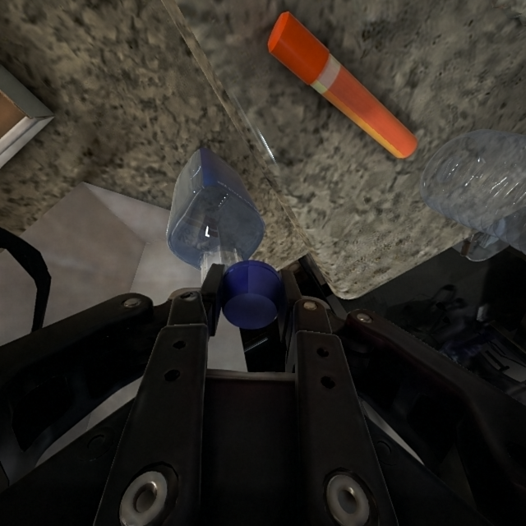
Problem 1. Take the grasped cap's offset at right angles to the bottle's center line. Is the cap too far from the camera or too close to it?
Too close to the camera, by 2.6 mm.
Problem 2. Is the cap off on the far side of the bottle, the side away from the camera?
No
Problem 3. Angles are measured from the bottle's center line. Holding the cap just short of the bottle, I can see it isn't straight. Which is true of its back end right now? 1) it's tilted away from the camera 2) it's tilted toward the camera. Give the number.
2
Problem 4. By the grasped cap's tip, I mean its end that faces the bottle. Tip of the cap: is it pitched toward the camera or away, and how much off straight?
Away, 3°
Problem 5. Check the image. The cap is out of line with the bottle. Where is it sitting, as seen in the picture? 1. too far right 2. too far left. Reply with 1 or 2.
1
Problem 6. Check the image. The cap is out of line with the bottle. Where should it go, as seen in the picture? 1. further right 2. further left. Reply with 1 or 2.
2
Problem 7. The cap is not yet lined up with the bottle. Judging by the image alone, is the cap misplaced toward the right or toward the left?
Toward the right
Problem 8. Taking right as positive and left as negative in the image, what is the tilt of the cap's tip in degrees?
12°
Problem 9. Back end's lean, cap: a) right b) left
b
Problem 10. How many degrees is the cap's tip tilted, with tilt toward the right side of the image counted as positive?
12°
